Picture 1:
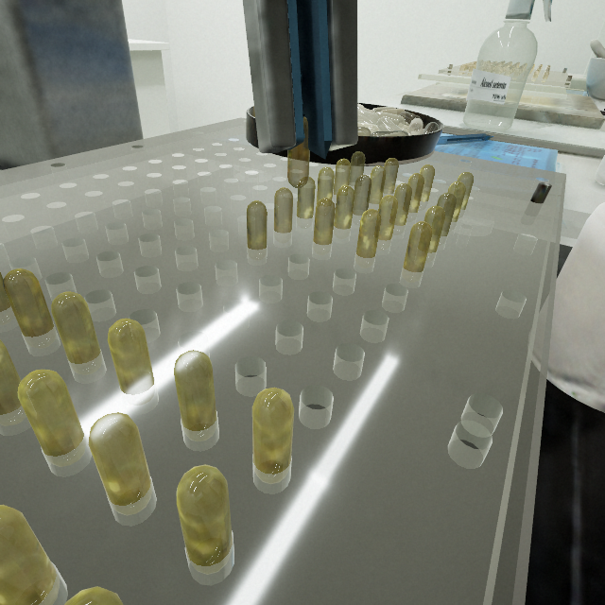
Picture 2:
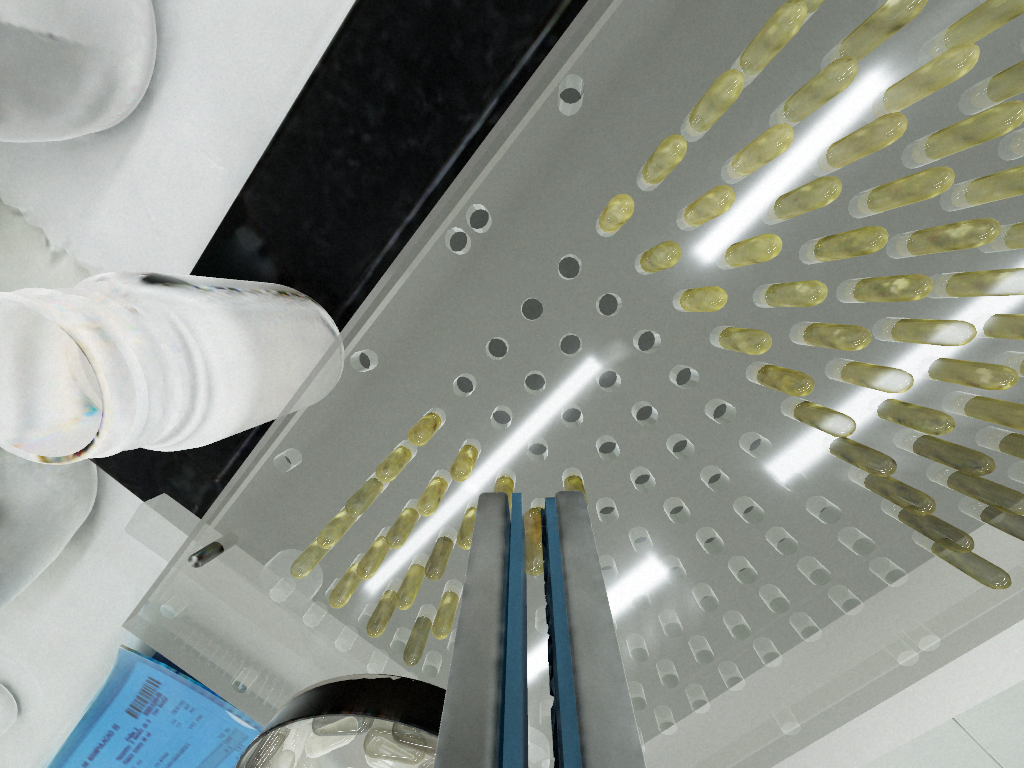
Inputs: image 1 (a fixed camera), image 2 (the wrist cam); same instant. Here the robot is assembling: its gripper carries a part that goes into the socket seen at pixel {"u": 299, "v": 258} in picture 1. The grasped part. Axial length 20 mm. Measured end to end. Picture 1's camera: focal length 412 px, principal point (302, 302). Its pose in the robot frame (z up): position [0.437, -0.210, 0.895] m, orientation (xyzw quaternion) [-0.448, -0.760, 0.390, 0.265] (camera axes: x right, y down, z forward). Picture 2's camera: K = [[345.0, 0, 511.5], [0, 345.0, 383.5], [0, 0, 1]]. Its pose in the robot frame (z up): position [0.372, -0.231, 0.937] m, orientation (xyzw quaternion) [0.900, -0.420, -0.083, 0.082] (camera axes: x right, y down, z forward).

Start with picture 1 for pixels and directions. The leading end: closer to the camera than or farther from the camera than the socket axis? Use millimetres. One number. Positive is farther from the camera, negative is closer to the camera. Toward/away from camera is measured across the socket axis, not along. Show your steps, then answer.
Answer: Picture 1: leading end at (297, 188), socket at (299, 258)
Picture 2: leading end at (534, 512), socket at (537, 452)
Let g be the gap along the axis, d the offset away from picture 1's camera, and s the offset to the right in picture 1
s ≈ -1.5 mm
In picture 1 it looks 20.6 mm out along the axis: 0.88 g + 0.47 d = 20.6
In picture 2 it looks 15.4 mm out along the axis: 0.4 g + 0.89 d - 0.2 s = 15.4
Solving: g = 18.9 mm, d = 8.5 mm
Answer: 8.5
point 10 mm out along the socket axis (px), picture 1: (300, 228)
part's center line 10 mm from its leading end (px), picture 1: (298, 152)
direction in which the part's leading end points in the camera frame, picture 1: [-0.03, 0.86, 0.51]
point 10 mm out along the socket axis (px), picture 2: (537, 467)
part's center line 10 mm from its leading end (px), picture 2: (534, 539)
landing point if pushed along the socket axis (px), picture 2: (535, 478)
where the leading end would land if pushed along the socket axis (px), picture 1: (295, 246)
